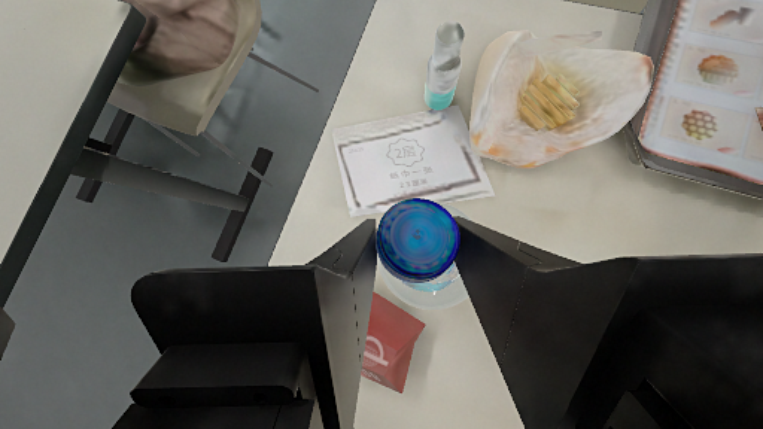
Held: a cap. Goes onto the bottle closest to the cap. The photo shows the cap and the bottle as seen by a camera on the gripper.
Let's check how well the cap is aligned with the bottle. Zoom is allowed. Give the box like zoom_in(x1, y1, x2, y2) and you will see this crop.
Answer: zoom_in(340, 160, 500, 320)
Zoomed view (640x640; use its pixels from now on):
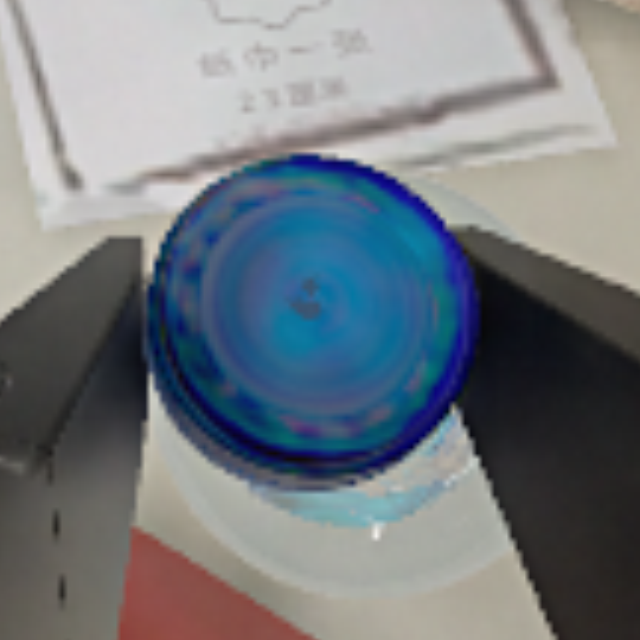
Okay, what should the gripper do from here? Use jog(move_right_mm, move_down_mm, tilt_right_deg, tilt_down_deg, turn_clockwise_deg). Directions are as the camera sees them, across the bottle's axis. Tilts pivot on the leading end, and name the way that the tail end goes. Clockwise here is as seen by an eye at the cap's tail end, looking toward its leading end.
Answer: jog(10.3, 4.3, -6, 12, 0)
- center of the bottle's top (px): x=384, y=377
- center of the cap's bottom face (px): x=295, y=339
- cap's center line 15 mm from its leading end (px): x=314, y=303
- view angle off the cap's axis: 14.5°
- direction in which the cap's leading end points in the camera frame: [0.01, 0.34, 0.94]
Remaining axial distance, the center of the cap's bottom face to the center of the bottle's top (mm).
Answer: Can't tell exactly from nearly end-on: probably 3 to 16 mm. A look from the side would settle it.
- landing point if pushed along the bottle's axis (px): x=294, y=339
